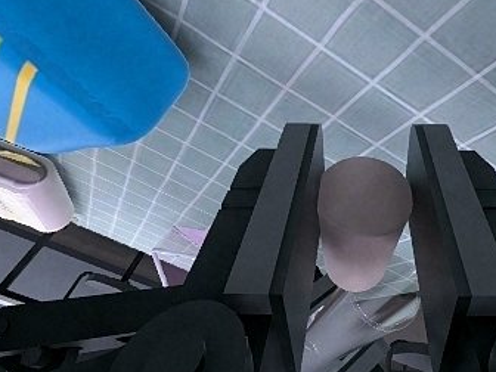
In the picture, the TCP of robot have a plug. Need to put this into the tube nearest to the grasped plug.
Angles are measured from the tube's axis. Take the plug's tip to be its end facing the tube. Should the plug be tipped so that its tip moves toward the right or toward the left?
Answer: Its tip should move toward the left.
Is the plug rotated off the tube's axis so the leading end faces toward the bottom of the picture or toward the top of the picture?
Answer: down
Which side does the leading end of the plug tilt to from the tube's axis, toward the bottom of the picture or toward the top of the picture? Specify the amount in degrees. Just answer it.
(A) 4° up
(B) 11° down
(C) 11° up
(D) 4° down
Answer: B
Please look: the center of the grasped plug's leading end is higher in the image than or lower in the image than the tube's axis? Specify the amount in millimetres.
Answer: 4.4 mm higher
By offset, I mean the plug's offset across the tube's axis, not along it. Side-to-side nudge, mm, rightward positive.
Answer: 8.8 mm
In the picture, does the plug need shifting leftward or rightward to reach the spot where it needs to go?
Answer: It needs shifting rightward.
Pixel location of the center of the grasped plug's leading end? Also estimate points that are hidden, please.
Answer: [355, 260]
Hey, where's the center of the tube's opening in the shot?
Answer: [386, 285]
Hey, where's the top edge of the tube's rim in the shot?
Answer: [384, 250]
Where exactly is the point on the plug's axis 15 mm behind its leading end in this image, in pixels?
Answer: [360, 226]
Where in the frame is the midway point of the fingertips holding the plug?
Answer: [366, 180]
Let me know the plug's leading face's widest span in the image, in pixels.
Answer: 63
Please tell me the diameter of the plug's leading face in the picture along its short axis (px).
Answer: 61
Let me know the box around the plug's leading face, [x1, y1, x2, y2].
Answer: [323, 232, 386, 293]
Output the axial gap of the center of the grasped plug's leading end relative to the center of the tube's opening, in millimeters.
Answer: 3.7
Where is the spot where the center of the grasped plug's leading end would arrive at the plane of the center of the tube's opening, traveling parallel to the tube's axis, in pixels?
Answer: [352, 264]
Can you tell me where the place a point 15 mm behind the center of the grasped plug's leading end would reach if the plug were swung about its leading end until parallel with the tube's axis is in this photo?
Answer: [370, 239]
